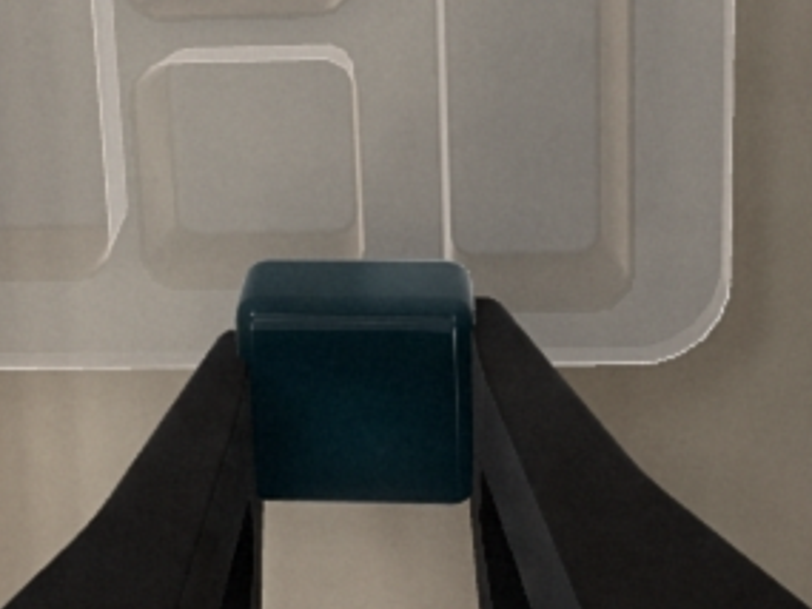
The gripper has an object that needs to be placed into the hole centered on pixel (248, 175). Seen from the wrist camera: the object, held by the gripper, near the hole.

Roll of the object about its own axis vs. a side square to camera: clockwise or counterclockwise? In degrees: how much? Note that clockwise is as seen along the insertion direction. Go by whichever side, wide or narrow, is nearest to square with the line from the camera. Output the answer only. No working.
Counterclockwise, 6.3°
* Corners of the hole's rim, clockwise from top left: (129, 64), (356, 57), (365, 285), (145, 288)
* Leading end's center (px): (361, 348)
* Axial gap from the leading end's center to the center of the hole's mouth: 0.84 cm
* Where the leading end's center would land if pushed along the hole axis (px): (363, 311)
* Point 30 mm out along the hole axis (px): (197, 298)
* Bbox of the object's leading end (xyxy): [247, 251, 471, 442]

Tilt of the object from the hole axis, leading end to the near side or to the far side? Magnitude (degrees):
Near side, 7.6°

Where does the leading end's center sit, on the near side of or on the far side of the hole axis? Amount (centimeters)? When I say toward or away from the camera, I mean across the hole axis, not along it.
Far side, 1.12 cm
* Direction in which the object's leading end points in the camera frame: [0.09, -0.30, 0.95]
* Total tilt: 7.6°
